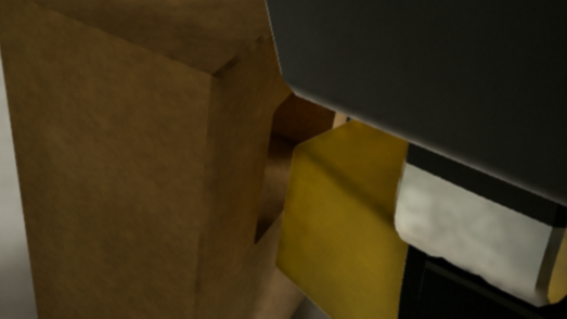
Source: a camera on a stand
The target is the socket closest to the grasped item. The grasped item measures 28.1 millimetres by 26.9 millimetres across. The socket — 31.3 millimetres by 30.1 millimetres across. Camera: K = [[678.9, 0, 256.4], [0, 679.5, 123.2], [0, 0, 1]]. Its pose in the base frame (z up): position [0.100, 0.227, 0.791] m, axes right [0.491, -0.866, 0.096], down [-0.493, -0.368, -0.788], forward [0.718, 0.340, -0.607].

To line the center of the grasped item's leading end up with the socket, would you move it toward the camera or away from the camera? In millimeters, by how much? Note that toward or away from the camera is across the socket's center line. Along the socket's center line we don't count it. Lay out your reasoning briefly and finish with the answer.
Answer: Leading end at (340, 178), socket at (304, 137)
Gap along the axis ≈ 9.4 mm
Pushed straight in, it lands at (292, 157)
Its miss has a component of 3.0 px toward the camera
Scale that way ≈ 1.52 px/mm
Offset = 3.0 / 1.52 = 2.0 mm
Answer: away, 2.0 mm

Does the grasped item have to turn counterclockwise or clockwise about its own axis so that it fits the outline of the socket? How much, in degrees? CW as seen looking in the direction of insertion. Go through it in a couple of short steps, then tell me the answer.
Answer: Across its leading end, its midline runs from (280, 209) to (392, 150)
Matched to the socket, that would run from (280, 210) to (392, 150)
So it's rolled about 0°
Answer: 0 degrees

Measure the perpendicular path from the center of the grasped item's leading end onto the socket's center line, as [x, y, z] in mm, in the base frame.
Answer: [4.2, 0.0, 1.9]

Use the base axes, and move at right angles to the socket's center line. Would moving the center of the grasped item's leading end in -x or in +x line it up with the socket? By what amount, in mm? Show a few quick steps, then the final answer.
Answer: Move down in the image ≈ -4.1 mm, along [-0.65, 0.00, -0.76]
Move away from the camera ≈ 1.9 mm, along [0.76, 0.00, -0.65]
x: -4.1 × -0.65 + 1.9 × 0.76 = 4.1 mm
Answer: +x, 4.1 mm

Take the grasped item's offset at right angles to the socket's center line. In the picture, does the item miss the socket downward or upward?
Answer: It misses downward in the picture.

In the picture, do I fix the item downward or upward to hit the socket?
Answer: Fix it upward in the picture.

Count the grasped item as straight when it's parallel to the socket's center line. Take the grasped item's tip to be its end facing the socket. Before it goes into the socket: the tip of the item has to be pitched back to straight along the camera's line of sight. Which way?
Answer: Toward the lens

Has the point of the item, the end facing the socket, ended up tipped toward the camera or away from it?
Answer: Away from it

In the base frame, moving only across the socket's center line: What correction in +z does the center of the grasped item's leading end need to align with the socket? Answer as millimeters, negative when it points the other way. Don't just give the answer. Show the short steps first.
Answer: Move down in the image ≈ -4.1 mm, along [-0.65, 0.00, -0.76]
Move away from the camera ≈ 1.9 mm, along [0.76, 0.00, -0.65]
z: -4.1 × -0.76 + 1.9 × -0.65 = 1.9 mm
Answer: 1.9

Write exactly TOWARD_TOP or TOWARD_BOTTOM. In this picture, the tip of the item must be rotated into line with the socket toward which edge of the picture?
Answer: TOWARD_BOTTOM

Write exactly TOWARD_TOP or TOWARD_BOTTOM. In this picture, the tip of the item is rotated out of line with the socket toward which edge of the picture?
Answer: TOWARD_TOP

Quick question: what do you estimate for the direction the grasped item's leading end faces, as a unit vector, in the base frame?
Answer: [0.35, 0.94, -0.02]

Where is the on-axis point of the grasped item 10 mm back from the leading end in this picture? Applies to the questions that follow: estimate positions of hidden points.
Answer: (383, 211)

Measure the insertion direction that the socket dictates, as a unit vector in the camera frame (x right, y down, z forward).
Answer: [-0.87, -0.37, 0.34]

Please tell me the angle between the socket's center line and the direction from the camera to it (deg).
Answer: 74 degrees

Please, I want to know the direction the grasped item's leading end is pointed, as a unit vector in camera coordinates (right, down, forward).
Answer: [-0.64, -0.50, 0.58]
